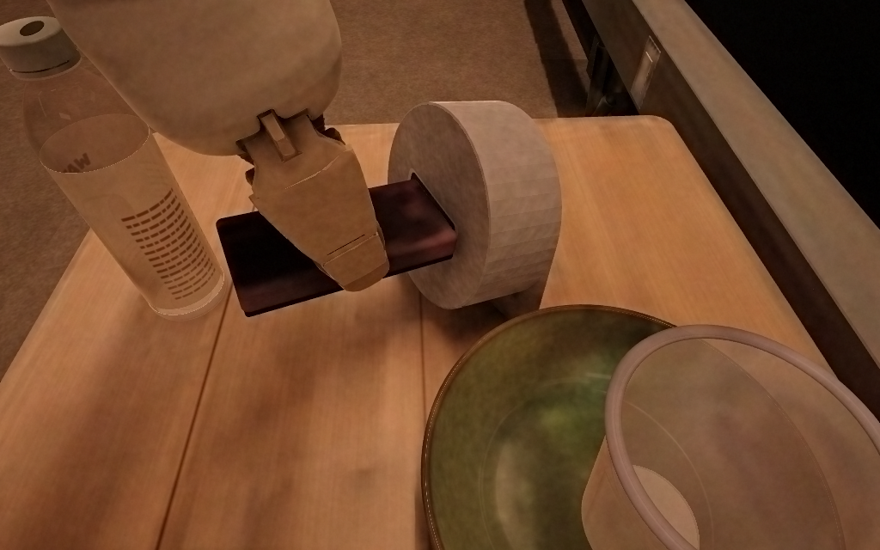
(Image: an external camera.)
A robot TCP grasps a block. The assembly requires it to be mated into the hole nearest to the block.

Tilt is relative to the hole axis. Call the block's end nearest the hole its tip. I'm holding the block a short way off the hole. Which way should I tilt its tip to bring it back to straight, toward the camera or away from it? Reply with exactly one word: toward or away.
away
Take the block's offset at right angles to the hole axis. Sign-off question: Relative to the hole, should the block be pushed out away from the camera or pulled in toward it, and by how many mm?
Out away from the camera, 9.3 mm
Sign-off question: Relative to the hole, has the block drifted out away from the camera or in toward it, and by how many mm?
In toward the camera, 9.3 mm
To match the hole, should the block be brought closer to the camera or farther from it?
Farther
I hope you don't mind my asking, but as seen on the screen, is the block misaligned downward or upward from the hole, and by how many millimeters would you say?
Downward, 4.9 mm
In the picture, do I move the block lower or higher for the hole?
Move it higher in the picture.
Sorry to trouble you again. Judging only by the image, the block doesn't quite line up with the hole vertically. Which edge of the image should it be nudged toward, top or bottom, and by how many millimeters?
Top, 4.9 mm
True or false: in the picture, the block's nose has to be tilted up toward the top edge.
False
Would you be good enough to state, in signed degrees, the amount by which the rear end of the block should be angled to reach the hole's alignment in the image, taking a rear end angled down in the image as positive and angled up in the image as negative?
-5°
